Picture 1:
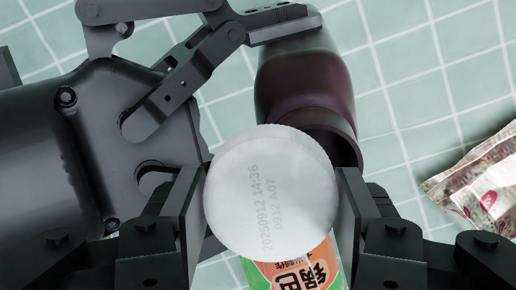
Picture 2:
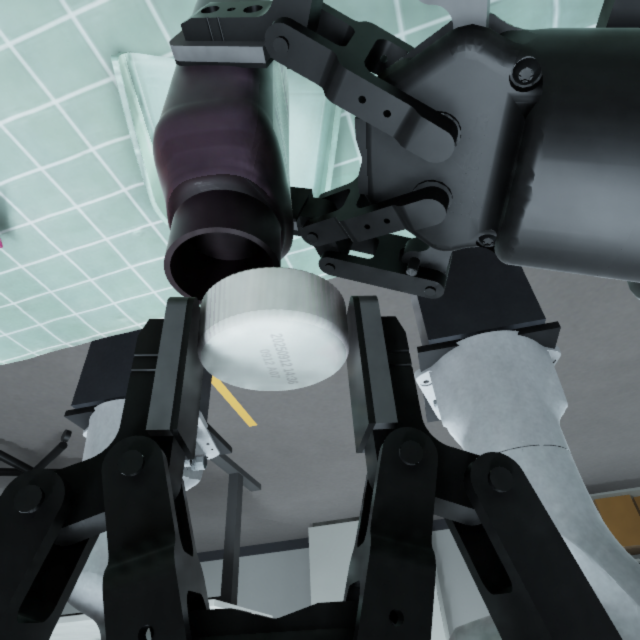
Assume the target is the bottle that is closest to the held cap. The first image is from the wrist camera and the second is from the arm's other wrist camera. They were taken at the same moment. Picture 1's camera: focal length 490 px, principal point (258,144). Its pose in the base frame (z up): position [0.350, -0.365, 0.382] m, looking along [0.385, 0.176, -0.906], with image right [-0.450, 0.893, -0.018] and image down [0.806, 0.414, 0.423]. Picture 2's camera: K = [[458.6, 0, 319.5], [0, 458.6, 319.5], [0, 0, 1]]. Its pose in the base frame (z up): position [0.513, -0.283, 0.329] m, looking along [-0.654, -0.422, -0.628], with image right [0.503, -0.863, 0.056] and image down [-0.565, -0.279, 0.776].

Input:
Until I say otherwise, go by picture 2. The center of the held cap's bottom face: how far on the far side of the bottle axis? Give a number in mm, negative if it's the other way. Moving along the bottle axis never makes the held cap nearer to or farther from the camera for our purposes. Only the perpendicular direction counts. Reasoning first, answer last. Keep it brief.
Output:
Picture 2: leading end at (274,312), bottle at (223,272)
Picture 1: leading end at (270,184), bottle at (314,169)
Let g be the gap along the axis, d the offset away from picture 2's camera, and s the offset to the right in picture 2
s ≈ 15.5 mm
In picture 2 it looks 9.6 mm out along the axis: 0.71 g + 0.7 d - 0.05 s = 9.6
In picture 1 it looks 2.3 mm out along the axis: 0.47 g - 0.84 d - 0.27 s = 2.3
Solving: g = 14.3 mm, d = 0.3 mm
=> +0.3
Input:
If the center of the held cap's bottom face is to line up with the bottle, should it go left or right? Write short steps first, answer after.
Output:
Leading end at (274,312), bottle at (223,272)
Gap along the axis ≈ 14.3 mm
Pushed straight on, it lands at (274,277)
Its miss has a component of 51.3 px right
Scale that way ≈ 3.3 px/mm
Offset = 51.3 / 3.3 = 15.5 mm
=> Left
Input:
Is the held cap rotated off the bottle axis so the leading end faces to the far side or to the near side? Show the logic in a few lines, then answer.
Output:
If it were straight, the held cap would be seen about 50° from end-on
It's seen about 55° from end-on
Its tail end leans 55 - 50 = 5° to the far side, so its leading end points to the near side
=> Near side
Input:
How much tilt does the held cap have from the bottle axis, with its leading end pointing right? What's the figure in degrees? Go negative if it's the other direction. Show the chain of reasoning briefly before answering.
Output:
Leading end at (274,312)
10 mm back along its center line: (274,342)
If it were straight, that would be at (273,340)
The difference has a component of 0.9 px right
At about 3.62 px/mm, that's 0.9 / 3.62 = 0.2 mm
Its tail end leans asin(0.2 / 10) = 1° that way, so its leading end points left
=> -1
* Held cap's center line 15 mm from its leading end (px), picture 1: (270,204)
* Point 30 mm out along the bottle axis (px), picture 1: (322,216)
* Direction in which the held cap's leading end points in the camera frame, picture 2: [-0.07, -0.83, 0.55]
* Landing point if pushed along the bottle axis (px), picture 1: (270,164)
